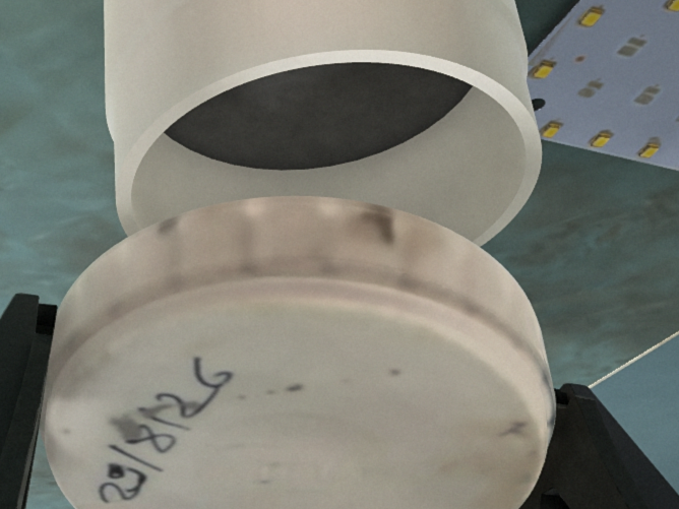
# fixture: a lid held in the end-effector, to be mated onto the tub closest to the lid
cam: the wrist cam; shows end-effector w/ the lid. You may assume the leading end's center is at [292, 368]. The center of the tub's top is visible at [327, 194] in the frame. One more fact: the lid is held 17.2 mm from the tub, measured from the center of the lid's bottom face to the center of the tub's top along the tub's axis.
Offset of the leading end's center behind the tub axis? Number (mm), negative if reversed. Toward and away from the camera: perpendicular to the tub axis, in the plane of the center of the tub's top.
+13.0
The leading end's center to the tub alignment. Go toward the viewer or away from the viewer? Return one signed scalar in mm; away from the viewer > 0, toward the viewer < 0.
-13.0
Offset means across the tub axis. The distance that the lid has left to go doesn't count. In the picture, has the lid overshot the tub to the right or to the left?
It has overshot to the left.
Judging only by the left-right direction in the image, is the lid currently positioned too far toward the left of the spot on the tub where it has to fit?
Yes
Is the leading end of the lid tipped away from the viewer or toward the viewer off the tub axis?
away
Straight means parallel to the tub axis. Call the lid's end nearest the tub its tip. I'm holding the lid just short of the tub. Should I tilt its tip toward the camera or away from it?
Toward the camera.
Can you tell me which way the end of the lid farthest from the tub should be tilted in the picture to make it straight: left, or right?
Right
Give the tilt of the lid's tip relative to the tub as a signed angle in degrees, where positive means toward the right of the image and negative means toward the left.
+4°
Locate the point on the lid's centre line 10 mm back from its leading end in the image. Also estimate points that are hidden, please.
[292, 431]
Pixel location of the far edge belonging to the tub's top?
[335, 298]
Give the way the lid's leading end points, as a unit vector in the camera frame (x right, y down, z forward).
[0.04, -0.76, 0.64]
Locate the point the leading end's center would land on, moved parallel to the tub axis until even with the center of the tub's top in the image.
[280, 255]
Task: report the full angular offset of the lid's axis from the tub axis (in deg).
13
